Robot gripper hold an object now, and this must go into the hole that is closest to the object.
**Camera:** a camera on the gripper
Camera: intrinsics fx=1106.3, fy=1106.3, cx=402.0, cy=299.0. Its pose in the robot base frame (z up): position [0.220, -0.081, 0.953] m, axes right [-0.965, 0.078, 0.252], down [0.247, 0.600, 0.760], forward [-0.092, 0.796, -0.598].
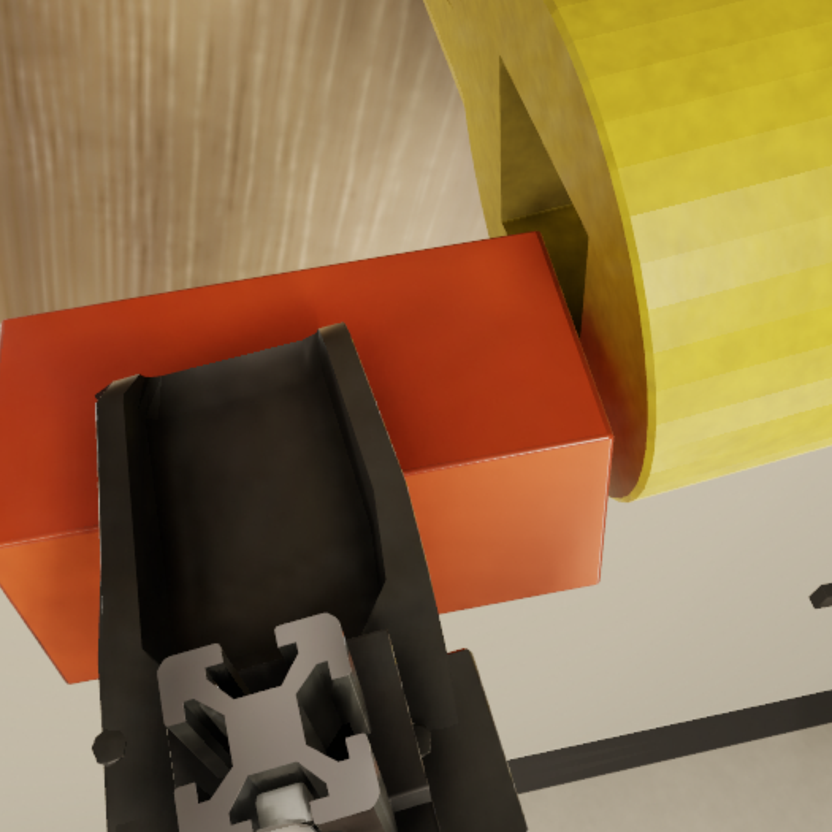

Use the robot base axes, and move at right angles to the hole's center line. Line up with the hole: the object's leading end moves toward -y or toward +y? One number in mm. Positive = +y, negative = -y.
-5.6
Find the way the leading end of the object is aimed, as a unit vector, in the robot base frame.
[-1.00, 0.01, 0.09]
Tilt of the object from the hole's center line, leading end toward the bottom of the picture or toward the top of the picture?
Down
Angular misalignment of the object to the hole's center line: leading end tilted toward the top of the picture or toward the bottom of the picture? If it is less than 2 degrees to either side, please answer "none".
Down
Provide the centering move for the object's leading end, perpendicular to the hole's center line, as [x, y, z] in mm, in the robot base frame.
[0.0, -5.6, -21.8]
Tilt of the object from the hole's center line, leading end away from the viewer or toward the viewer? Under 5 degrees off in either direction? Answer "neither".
neither
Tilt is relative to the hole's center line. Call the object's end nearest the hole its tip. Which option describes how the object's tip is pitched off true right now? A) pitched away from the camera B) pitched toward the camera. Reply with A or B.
B
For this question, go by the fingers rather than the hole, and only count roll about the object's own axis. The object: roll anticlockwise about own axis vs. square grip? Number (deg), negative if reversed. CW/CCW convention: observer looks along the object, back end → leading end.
10
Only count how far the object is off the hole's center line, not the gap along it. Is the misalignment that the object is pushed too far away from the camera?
No
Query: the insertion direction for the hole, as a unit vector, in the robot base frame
[-1.00, 0.00, 0.00]
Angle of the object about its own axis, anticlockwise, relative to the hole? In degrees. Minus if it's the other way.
5
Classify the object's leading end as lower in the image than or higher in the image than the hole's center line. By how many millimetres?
Lower, 21.2 mm
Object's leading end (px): (571, 407)
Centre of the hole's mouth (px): (538, 227)
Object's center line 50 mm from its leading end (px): (127, 487)
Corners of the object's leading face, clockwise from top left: (540, 226), (616, 435), (601, 587), (539, 388)
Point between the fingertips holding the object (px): (251, 436)
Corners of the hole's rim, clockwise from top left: (498, 52), (588, 235), (576, 395), (501, 221)
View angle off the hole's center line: 77 degrees
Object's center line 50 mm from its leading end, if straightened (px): (131, 526)
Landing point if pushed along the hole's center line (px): (600, 399)
